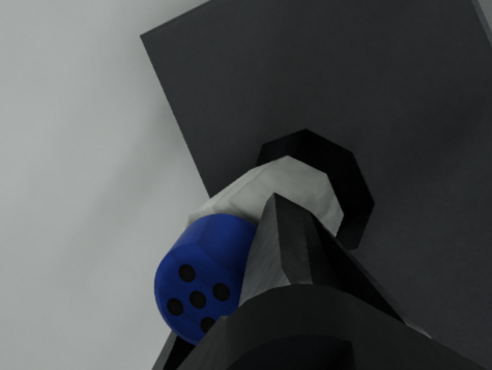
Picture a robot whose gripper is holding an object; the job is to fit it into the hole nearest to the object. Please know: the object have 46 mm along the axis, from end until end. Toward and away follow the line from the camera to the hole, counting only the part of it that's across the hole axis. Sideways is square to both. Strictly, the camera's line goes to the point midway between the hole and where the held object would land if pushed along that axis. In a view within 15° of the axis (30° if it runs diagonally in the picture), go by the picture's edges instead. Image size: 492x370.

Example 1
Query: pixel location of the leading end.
(291,208)
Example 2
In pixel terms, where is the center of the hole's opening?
(309,195)
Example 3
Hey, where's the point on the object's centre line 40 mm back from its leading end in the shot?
(213,284)
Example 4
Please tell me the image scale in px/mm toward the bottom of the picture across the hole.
4.7
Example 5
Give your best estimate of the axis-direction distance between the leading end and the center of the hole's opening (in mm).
4 mm
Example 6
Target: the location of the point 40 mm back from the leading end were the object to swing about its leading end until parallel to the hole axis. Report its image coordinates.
(189,295)
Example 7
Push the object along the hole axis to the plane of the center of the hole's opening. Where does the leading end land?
(300,201)
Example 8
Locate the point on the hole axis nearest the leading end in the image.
(301,202)
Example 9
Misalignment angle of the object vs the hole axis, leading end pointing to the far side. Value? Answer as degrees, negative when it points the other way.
8
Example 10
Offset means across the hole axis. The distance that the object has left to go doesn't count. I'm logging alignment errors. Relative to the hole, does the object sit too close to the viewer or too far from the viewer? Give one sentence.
It sits too far from the viewer.
